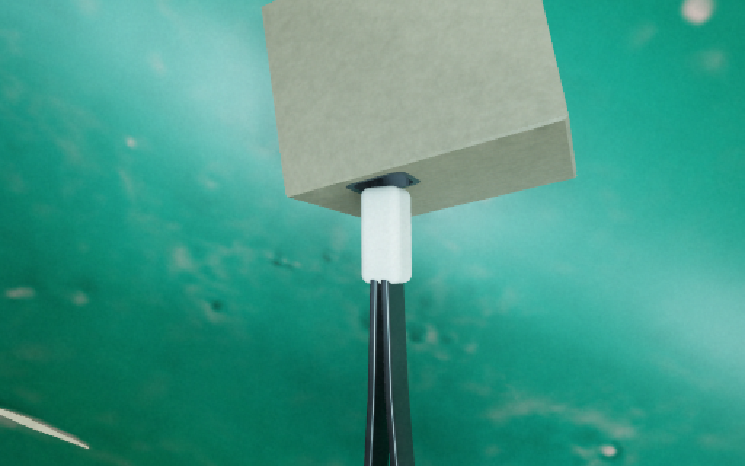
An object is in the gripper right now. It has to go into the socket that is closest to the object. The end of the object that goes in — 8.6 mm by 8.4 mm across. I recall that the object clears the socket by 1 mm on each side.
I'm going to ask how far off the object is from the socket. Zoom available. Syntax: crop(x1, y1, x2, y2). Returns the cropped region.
crop(230, 130, 460, 360)
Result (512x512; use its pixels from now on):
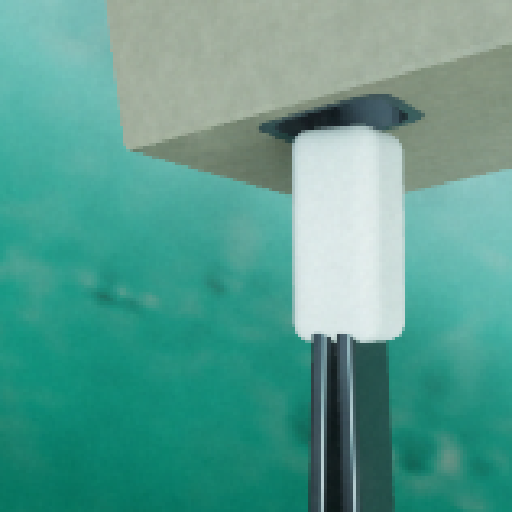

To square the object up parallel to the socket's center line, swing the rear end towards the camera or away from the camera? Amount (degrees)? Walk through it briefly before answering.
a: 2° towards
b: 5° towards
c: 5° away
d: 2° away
If it were straight, the object would be seen about 76° from end-on
It's seen about 81° from end-on
Its rear end leans 81 - 76 = 5° away from the camera, so its leading end points towards the camera
So: b

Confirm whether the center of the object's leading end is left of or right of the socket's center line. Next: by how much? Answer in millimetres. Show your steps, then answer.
Leading end at x=347, y=131, socket at x=342, y=122
Gap along the axis ≈ 0.9 mm
Pushed straight in, it lands at x=346, y=121
Its miss has a component of 3.2 px right
Scale that way ≈ 10.99 px/mm
Offset = 3.2 / 10.99 = 0.3 mm
So: Right, 0.3 mm

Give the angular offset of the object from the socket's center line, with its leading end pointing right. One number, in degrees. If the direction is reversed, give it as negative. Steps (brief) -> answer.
Leading end at x=347, y=131
20 mm back along its center line: x=350, y=352
If it were straight, that would be at x=383, y=349
The difference has a component of 33.3 px left
At about 11.27 px/mm, that's 33.3 / 11.27 = 3.0 mm
Its rear end leans asin(3.0 / 20) = 9° that way, so its leading end points right
So: 9

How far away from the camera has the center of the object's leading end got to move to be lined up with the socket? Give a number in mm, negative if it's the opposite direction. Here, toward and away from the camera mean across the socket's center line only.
0.1

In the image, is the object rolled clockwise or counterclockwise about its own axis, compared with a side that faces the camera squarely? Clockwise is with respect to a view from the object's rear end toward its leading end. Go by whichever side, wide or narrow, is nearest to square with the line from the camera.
Counterclockwise

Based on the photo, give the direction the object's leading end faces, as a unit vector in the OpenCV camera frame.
[-0.01, -1.00, 0.07]
